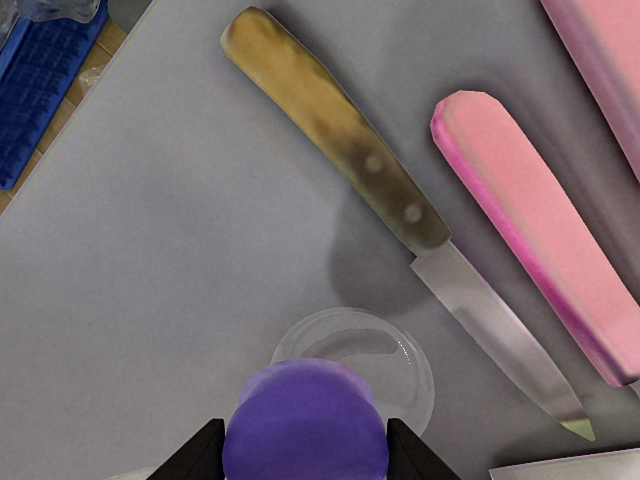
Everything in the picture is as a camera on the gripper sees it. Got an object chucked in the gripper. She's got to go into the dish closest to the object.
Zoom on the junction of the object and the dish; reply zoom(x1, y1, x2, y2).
zoom(80, 110, 450, 480)
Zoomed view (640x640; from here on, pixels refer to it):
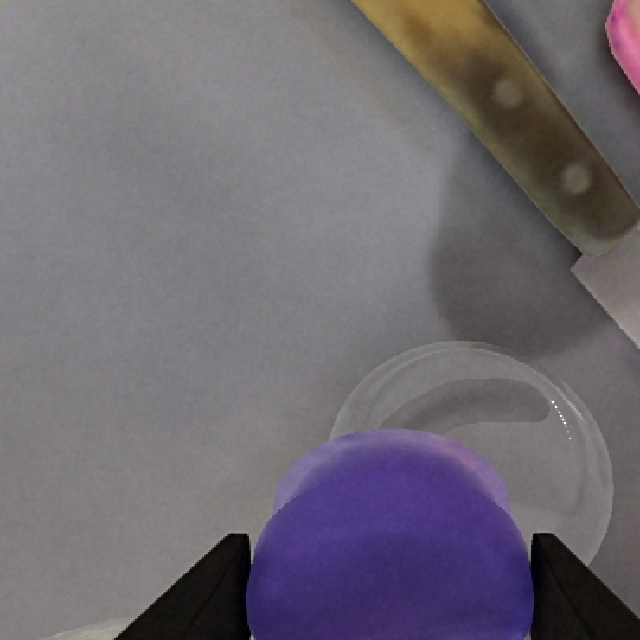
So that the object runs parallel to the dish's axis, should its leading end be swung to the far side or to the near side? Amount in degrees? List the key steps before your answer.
Leading end at (392, 513)
10 mm back along its center line: (391, 569)
If it were straight, that would be at (378, 546)
The difference has a component of 20.2 px to the far side
At about 6.22 px/mm, that's 20.2 / 6.22 = 3.2 mm
Its rear end leans asin(3.2 / 10) = 19° that way, so its leading end points to the near side
Final answer: Far side, 19 degrees
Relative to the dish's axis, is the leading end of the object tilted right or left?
Left
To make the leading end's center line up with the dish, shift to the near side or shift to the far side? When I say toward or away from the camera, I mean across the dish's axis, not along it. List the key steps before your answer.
Leading end at (392, 513), dish at (464, 480)
Gap along the axis ≈ 37.6 mm
Pushed straight in, it lands at (429, 426)
Its miss has a component of 38.9 px to the near side
Scale that way ≈ 4.53 px/mm
Offset = 38.9 / 4.53 = 8.6 mm
Final answer: Far side
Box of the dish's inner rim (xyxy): [334, 349, 604, 608]
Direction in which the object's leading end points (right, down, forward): [-0.01, -0.49, 0.87]
